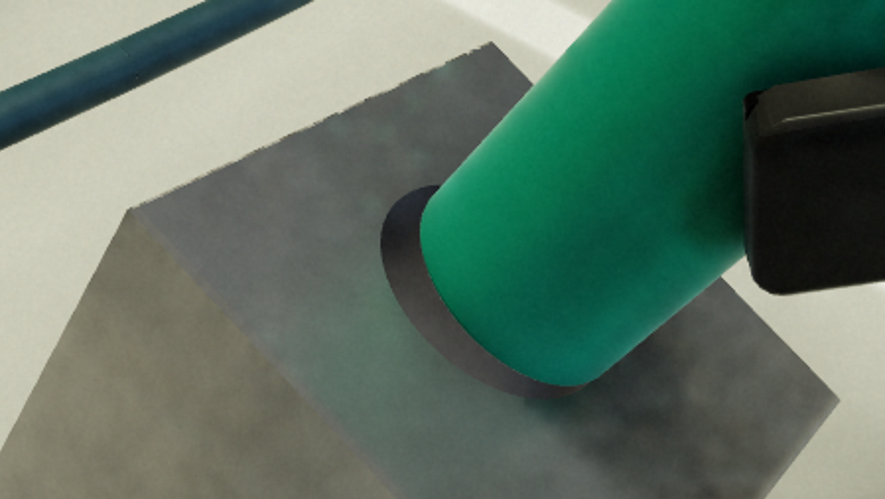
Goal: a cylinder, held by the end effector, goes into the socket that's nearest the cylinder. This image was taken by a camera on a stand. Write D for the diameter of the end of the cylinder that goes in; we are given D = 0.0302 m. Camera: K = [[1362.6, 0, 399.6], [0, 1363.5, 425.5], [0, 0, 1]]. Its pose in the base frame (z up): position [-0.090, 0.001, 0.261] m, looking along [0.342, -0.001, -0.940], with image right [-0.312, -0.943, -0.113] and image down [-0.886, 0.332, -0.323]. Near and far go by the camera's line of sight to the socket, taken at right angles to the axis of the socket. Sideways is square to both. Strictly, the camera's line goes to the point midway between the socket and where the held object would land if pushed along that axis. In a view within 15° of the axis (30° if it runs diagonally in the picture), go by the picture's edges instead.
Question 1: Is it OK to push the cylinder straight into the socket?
Not yet. Swing the cylinder's tail end 4° left and 3° to the near side, pivoting on its leading end. Shift the cylinder 2 mm left and 2 mm to the near side. Then push it straight in.
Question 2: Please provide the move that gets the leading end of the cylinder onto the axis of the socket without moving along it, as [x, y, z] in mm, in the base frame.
[0.5, 1.8, 1.4]
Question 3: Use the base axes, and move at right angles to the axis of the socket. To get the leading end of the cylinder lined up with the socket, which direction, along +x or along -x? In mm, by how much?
0 mm
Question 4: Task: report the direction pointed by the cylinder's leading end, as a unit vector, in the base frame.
[-0.05, 0.68, -0.73]
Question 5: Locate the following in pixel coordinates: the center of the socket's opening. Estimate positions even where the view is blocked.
[496, 287]
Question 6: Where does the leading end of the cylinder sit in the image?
[517, 284]
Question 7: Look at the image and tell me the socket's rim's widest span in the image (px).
263
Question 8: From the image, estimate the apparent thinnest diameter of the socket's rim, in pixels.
162
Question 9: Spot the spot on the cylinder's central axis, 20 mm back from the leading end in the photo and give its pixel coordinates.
[623, 183]
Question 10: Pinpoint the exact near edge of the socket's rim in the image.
[438, 352]
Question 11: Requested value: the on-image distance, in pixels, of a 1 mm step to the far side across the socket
5.0
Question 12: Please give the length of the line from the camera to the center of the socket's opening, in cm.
16.9 cm
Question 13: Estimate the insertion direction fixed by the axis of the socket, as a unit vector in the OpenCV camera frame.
[-0.48, 0.53, 0.70]
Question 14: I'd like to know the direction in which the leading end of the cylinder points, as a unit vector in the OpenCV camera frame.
[-0.55, 0.51, 0.67]
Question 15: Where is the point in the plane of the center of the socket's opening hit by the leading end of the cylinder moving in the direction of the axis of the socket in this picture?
[512, 290]
